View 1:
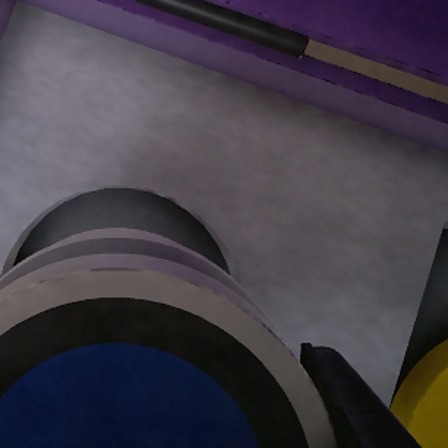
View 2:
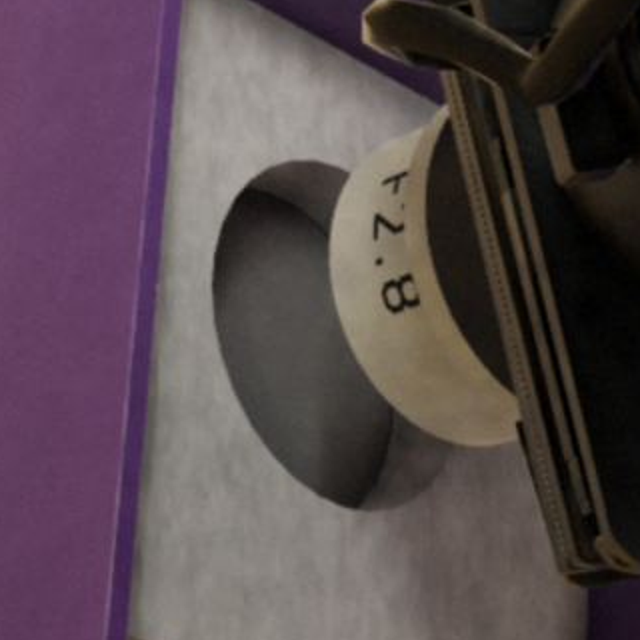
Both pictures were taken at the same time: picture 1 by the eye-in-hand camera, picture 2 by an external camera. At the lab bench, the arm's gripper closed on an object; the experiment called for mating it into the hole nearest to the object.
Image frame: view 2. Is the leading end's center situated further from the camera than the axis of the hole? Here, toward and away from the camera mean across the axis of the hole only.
no

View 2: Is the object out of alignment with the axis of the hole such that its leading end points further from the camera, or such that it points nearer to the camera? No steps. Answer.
further

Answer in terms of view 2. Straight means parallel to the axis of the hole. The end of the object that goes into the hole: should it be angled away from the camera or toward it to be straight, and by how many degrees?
Toward the camera, 8°
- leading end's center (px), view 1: (117, 357)
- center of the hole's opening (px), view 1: (118, 311)
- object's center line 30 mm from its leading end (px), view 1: (117, 431)
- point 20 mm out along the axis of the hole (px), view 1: (117, 326)
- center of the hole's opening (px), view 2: (341, 333)
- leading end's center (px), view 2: (452, 288)
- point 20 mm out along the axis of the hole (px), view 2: (435, 301)
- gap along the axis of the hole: 27.4 mm
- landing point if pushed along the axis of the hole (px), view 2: (322, 333)
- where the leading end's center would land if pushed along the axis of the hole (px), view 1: (118, 331)

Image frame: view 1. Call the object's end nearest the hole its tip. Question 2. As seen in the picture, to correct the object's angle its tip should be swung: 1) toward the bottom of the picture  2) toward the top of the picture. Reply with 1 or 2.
1

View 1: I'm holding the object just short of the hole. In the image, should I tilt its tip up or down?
Down
